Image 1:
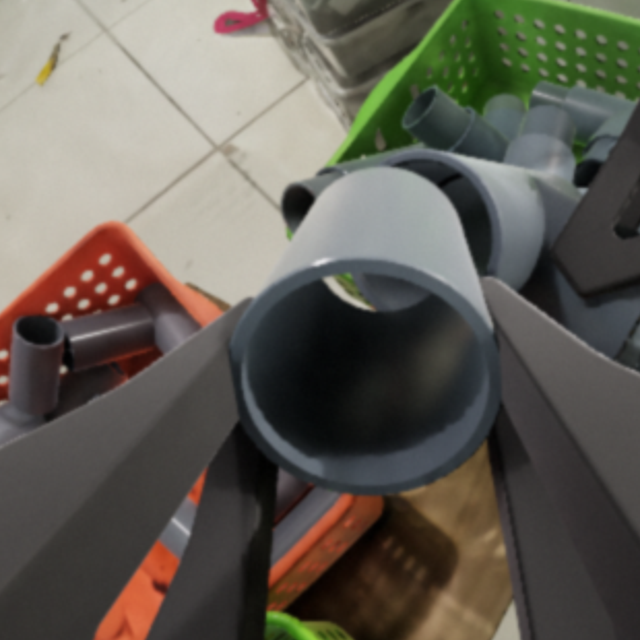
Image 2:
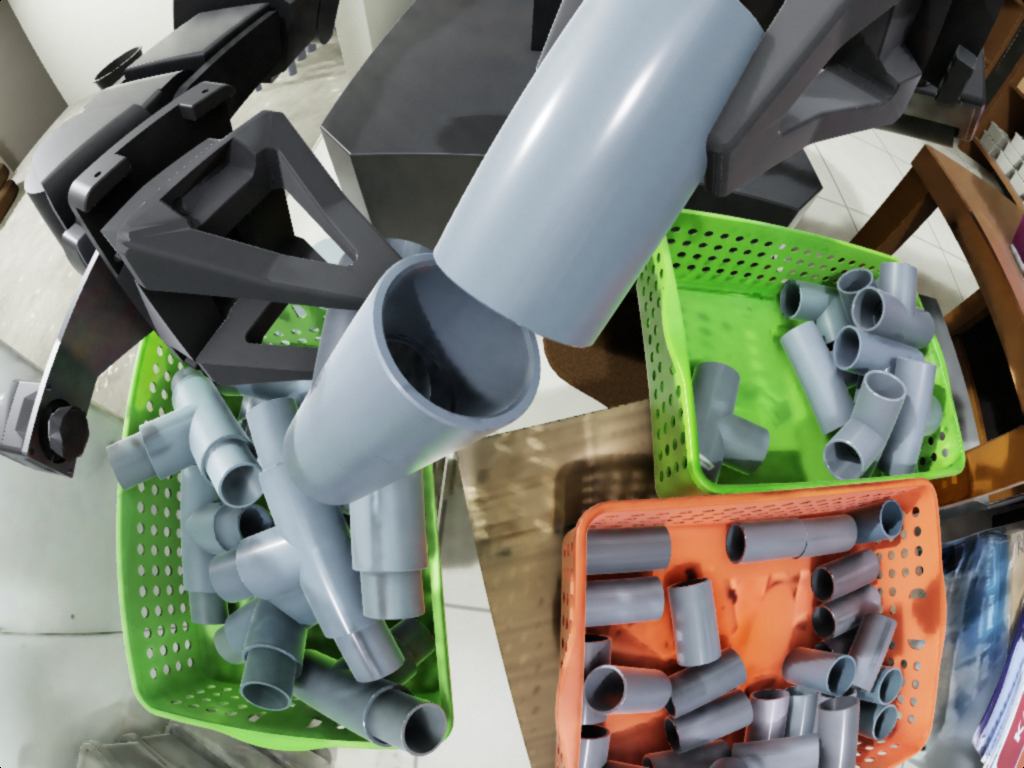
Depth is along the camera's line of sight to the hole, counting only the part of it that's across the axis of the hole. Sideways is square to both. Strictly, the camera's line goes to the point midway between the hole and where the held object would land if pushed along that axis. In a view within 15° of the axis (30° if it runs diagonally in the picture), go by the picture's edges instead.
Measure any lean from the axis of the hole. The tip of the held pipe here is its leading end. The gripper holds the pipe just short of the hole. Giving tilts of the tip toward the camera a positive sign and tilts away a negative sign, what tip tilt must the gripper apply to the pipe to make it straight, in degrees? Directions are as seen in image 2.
-24°
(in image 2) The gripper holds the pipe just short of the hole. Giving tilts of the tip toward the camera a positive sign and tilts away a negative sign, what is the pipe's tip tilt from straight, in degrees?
+24°
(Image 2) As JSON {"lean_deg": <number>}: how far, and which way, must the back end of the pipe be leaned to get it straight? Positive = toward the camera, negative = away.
{"lean_deg": 24}
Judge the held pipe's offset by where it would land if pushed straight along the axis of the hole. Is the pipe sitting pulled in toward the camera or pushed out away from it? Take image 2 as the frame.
Pushed out away from the camera, 0.7 mm.
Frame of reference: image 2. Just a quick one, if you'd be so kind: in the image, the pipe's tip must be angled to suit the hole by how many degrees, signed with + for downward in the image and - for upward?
-19°
